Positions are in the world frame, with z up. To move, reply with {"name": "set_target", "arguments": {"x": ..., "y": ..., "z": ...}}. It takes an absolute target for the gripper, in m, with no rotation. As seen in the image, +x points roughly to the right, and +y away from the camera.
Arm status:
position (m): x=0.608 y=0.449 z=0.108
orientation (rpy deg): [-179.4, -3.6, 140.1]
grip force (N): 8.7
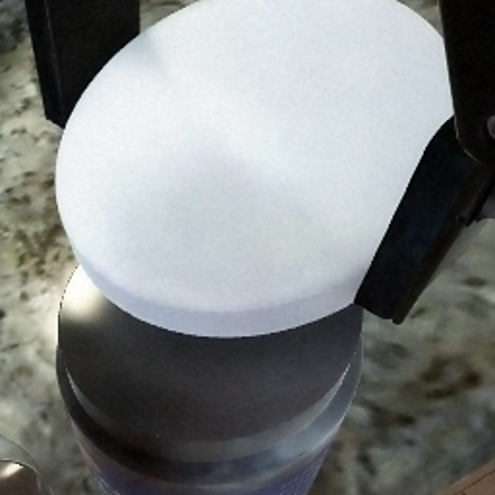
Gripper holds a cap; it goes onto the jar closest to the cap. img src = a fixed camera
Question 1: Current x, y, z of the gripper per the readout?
x=0.608 y=0.449 z=0.108
